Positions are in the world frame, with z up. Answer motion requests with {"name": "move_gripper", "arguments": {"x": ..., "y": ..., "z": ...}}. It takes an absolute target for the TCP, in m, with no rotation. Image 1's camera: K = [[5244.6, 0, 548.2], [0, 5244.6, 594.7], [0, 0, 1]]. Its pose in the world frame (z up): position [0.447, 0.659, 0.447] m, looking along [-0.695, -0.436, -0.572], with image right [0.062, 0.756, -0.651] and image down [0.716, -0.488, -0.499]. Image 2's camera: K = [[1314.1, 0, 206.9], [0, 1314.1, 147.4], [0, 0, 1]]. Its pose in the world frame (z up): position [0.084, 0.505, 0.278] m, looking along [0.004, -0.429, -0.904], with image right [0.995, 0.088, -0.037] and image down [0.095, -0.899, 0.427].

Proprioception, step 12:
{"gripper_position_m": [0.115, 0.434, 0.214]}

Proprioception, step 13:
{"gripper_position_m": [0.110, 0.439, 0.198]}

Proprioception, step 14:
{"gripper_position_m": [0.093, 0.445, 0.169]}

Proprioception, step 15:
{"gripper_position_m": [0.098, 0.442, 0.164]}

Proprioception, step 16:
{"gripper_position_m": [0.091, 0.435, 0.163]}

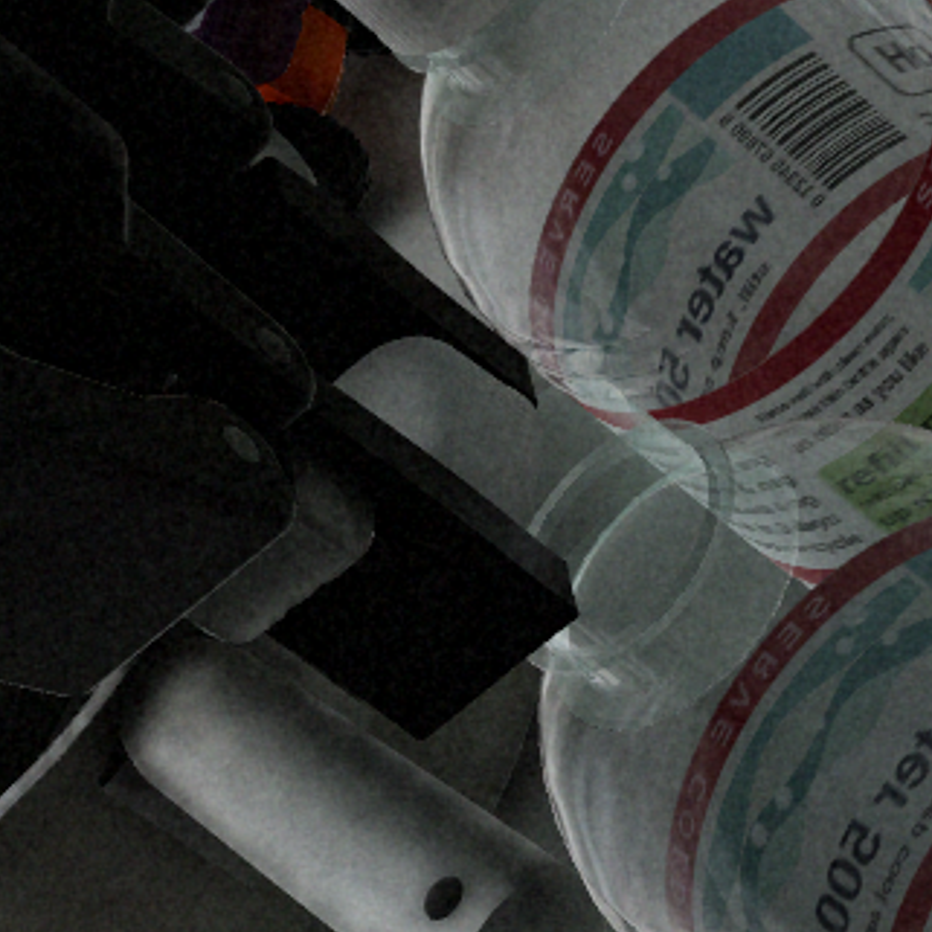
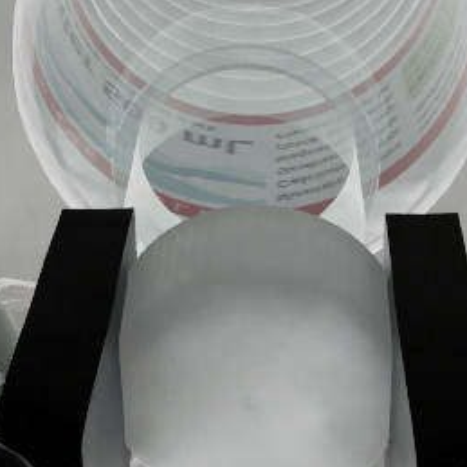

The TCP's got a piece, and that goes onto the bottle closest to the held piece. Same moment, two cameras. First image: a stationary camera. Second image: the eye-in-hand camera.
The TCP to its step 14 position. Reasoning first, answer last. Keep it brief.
Now at [0.091, 0.435, 0.163]
Move by [0.002, 0.010, 0.006]
x: 0.091 + 0.002 = 0.093
y: 0.435 + 0.010 = 0.445
z: 0.163 + 0.006 = 0.169
Answer: {"name": "move_gripper", "arguments": {"x": 0.093, "y": 0.445, "z": 0.169}}
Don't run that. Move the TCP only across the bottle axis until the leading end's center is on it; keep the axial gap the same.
{"name": "move_gripper", "arguments": {"x": 0.089, "y": 0.443, "z": 0.163}}
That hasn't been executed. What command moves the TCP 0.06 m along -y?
{"name": "move_gripper", "arguments": {"x": 0.091, "y": 0.375, "z": 0.163}}
